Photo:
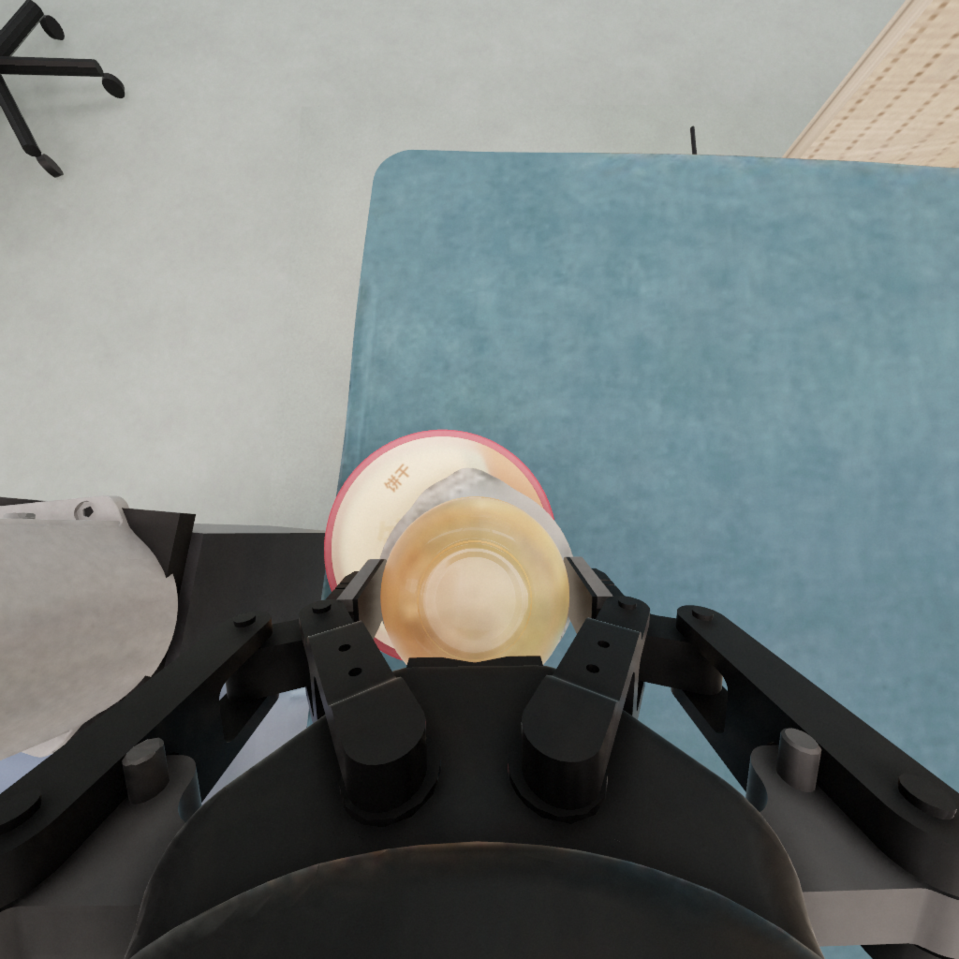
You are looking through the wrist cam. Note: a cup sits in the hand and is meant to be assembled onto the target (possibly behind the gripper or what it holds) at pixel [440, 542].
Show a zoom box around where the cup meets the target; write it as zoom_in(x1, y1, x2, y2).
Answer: zoom_in(300, 310, 840, 850)
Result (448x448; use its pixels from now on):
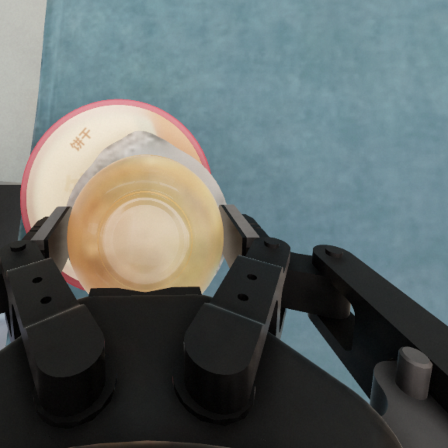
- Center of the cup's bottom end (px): (145, 216)
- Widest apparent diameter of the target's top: 199 px
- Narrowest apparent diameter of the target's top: 192 px
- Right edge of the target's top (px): (214, 192)
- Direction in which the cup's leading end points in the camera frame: [0.00, 0.19, 0.98]
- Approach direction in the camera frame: [0.00, 0.15, 0.99]
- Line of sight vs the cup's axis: 4 deg
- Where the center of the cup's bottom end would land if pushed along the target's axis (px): (145, 213)
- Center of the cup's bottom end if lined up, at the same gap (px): (114, 193)
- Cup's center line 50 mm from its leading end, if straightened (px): (143, 230)
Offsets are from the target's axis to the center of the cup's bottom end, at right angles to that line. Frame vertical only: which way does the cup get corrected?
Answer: Toward the top
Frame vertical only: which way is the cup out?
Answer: Toward the bottom
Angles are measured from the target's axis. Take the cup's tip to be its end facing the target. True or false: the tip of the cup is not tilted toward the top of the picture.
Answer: True
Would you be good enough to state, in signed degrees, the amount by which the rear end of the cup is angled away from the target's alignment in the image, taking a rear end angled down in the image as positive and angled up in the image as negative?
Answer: -2°
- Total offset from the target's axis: 21.6 mm
